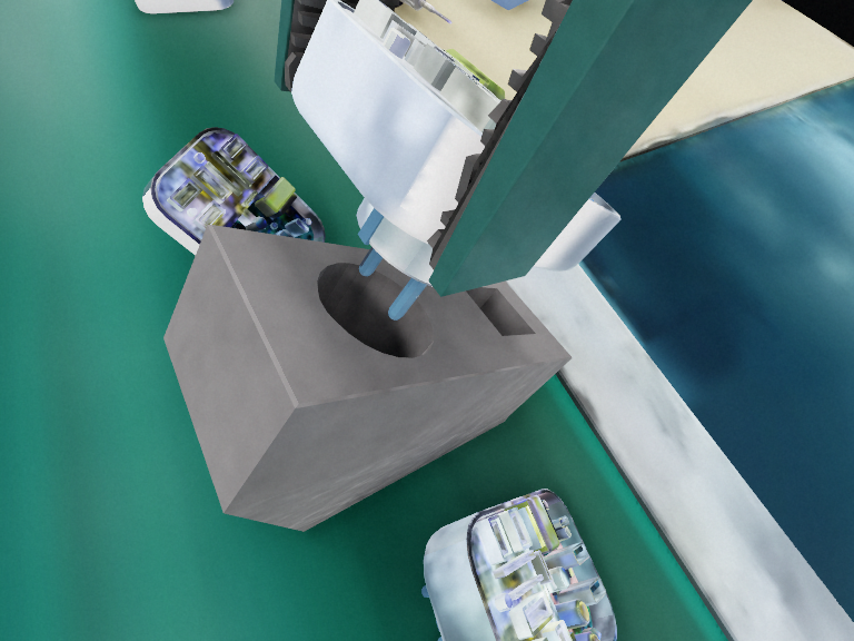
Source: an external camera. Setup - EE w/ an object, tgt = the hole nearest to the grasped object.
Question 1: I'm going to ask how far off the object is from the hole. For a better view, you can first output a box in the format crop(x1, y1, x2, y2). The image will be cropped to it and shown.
crop(200, 0, 550, 350)
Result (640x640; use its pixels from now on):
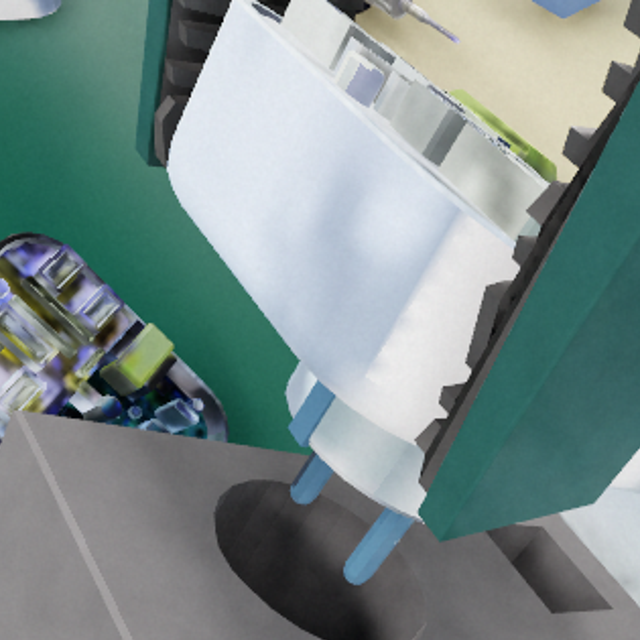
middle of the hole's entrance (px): (326,561)
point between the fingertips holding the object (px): (349,305)
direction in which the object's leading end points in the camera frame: [-0.56, 0.68, 0.47]
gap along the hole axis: 1 mm
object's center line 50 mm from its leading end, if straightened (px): (501,280)
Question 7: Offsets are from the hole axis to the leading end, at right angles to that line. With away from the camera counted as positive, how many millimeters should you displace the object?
-3 mm
